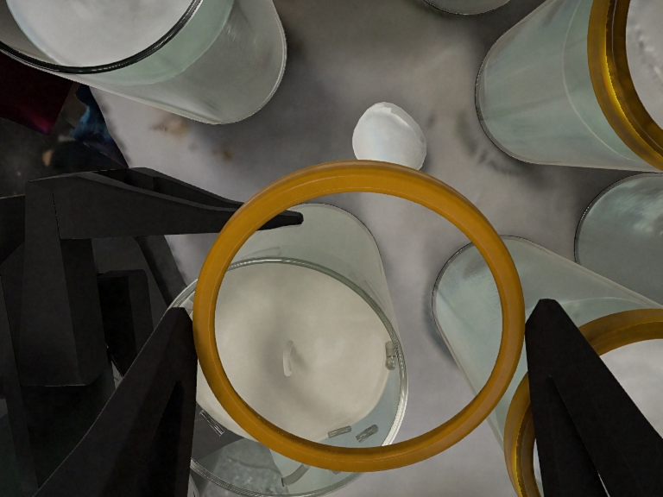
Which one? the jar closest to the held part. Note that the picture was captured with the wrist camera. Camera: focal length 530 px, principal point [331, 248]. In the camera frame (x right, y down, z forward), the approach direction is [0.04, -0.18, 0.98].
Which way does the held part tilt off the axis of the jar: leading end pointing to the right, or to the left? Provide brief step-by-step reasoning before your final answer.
Leading end at [356, 318]
10 mm back along its center line: [357, 337]
If it were straight, that would be at [356, 332]
The difference has a component of 1.5 px to the right
At about 4.54 px/mm, that's 1.5 / 4.54 = 0.3 mm
Its rear end leans asin(0.3 / 10) = 2° that way, so its leading end points to the left
Final answer: left
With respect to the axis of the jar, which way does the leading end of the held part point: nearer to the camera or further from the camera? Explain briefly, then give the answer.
Leading end at [356, 318]
10 mm back along its center line: [357, 337]
If it were straight, that would be at [356, 332]
The difference has a component of 4.7 px further from the camera
At about 4.33 px/mm, that's 4.7 / 4.33 = 1.1 mm
Its rear end leans asin(1.1 / 10) = 6° that way, so its leading end points nearer to the camera
Final answer: nearer
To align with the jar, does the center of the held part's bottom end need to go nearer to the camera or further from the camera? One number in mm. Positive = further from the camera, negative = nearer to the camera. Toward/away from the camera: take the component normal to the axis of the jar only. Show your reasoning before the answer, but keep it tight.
Leading end at [356, 318], jar at [276, 385]
Gap along the axis ≈ 9.2 mm
Pushed straight on, it lands at [356, 307]
Its miss has a component of 91.6 px nearer to the camera
Scale that way ≈ 3.64 px/mm
Offset = 91.6 / 3.64 = 25.2 mm
Final answer: 25.2
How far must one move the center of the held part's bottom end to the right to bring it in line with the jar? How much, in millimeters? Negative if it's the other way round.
-16.6
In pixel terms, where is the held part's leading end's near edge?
[391, 162]
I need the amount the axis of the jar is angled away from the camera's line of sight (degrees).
26 deg
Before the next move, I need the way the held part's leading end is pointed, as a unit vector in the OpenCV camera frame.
[0.03, -0.29, 0.96]
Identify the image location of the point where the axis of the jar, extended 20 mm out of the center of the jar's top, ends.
[263, 423]
